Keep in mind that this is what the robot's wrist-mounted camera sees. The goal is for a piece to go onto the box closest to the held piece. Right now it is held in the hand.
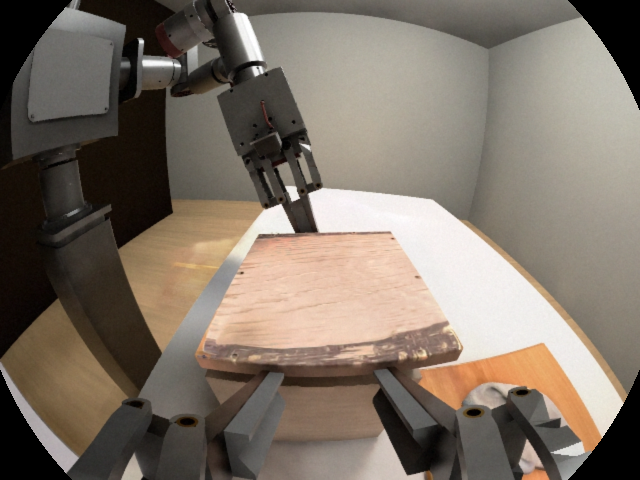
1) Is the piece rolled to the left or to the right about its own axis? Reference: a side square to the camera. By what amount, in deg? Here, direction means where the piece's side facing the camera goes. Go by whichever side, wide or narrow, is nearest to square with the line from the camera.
1° right
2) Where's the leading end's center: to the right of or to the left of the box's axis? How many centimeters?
1.03 cm right
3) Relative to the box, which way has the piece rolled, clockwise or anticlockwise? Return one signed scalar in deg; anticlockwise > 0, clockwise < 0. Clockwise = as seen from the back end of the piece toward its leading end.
-2
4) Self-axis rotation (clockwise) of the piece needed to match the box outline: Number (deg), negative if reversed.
-2
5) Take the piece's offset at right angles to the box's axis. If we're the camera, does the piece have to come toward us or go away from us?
away from us
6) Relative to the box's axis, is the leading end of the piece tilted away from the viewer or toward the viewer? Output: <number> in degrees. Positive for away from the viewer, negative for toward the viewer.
-1
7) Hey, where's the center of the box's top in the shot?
(313, 303)
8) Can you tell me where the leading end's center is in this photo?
(327, 286)
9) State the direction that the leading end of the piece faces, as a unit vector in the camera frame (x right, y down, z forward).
[0.03, 0.91, 0.41]
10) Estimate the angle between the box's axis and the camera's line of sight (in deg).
49
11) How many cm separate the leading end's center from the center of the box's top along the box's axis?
2.68 cm
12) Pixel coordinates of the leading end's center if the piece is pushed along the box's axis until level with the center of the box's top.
(324, 311)
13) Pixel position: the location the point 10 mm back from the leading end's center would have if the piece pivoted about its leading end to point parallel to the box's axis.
(328, 276)
